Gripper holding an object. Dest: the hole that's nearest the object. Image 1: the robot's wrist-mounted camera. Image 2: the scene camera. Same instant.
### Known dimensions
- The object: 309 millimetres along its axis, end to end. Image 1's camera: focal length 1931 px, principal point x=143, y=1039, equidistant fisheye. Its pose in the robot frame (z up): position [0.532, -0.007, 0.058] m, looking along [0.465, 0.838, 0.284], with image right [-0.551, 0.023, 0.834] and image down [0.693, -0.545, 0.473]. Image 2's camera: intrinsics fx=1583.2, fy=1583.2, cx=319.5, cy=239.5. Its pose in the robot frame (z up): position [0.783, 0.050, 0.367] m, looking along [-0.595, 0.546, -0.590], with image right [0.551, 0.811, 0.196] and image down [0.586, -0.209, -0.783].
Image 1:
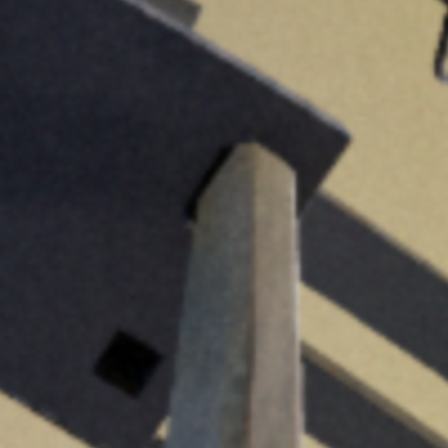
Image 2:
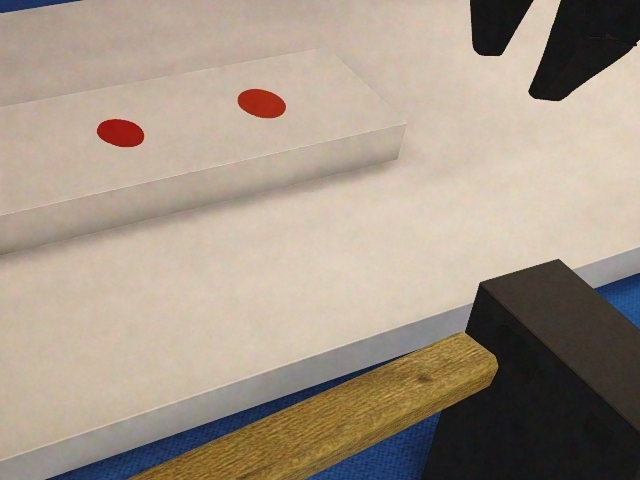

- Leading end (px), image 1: x=246, y=192
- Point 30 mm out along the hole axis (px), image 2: x=431, y=383
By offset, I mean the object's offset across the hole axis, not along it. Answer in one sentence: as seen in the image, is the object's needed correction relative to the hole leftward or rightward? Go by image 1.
Its needed correction is leftward.
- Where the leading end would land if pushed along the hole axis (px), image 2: x=505, y=348
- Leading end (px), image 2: x=474, y=358
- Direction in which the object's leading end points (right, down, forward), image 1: [0.07, -0.67, 0.74]
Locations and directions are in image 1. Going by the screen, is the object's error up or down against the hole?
The error is up on the screen.
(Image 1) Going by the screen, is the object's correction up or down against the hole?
The correction is down on the screen.
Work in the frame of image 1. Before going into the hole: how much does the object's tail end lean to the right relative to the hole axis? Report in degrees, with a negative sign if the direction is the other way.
-3
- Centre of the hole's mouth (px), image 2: x=513, y=355
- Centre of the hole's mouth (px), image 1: x=234, y=199
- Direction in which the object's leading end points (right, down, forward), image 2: [0.70, -0.26, 0.66]
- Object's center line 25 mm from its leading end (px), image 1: x=243, y=238
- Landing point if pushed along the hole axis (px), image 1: x=244, y=183
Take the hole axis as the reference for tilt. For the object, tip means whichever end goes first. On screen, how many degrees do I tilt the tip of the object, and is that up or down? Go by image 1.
9°, down
